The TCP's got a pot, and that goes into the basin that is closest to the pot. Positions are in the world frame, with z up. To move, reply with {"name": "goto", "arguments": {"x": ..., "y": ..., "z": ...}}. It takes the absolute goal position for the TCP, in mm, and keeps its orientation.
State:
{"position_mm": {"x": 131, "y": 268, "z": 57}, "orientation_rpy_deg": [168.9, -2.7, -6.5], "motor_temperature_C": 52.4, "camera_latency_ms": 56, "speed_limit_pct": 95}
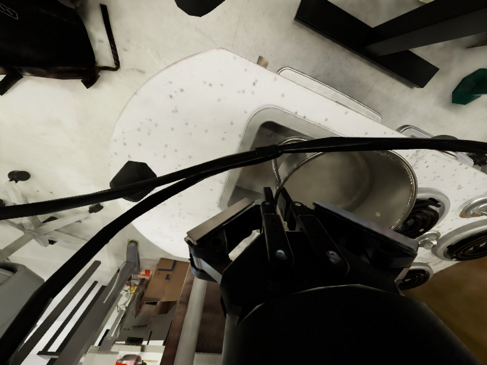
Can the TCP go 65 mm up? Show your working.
Now at {"x": 131, "y": 268, "z": 57}
Move by {"x": 0, "y": 0, "z": 65}
x: 131 + 0 = 131
y: 268 + 0 = 268
z: 57 + 65 = 122
Answer: {"name": "goto", "arguments": {"x": 131, "y": 268, "z": 122}}
